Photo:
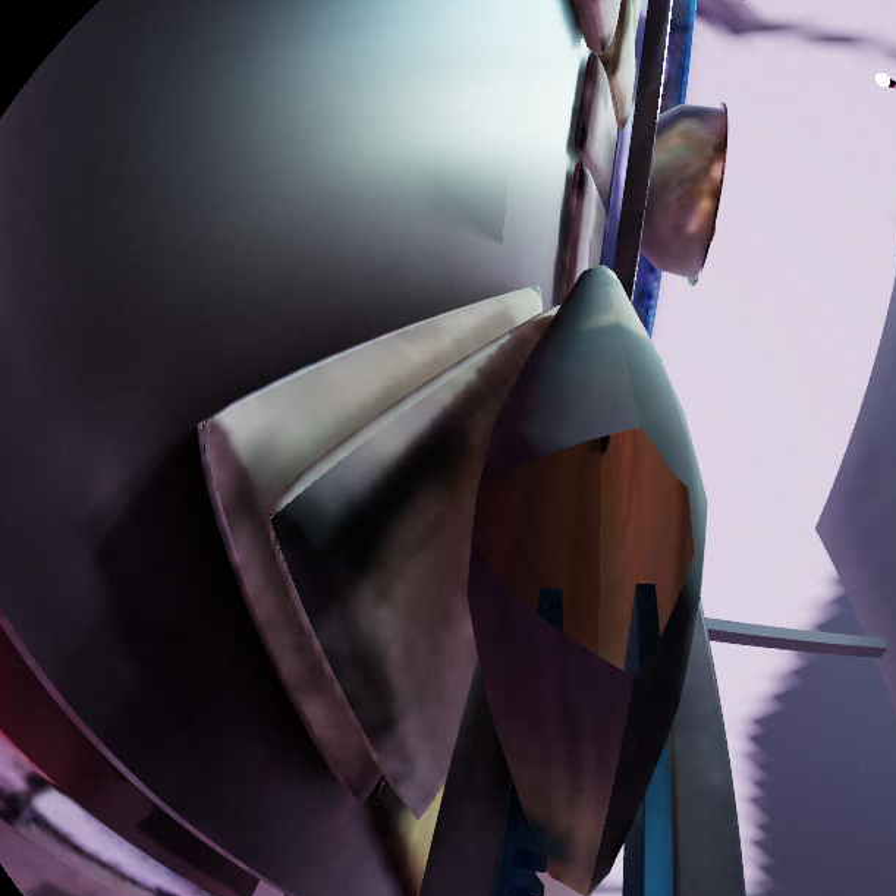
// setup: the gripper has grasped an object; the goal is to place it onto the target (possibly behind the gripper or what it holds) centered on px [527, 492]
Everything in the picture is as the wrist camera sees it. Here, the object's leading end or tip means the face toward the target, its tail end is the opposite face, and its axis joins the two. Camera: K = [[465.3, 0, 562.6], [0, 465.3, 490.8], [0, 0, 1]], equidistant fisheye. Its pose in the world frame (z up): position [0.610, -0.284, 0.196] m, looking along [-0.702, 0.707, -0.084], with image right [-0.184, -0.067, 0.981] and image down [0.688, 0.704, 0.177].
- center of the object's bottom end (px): x=566, y=457
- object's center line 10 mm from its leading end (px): x=607, y=458
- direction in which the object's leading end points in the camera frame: [-1.00, -0.02, 0.07]
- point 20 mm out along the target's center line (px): x=595, y=505
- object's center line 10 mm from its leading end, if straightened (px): x=606, y=464
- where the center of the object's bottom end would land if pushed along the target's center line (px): x=522, y=450

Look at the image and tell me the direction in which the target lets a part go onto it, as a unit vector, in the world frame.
[0.00, 0.00, -1.00]

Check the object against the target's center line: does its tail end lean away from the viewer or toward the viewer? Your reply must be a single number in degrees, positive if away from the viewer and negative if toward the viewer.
1

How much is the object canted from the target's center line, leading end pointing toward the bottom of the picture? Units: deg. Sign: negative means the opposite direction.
9

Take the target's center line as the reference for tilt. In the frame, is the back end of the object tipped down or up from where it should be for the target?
up

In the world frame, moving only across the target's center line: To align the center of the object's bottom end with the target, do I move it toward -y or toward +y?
+y

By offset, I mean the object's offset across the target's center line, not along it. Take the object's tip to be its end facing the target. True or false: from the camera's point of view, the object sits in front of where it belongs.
True
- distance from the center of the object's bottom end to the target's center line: 22.3 mm
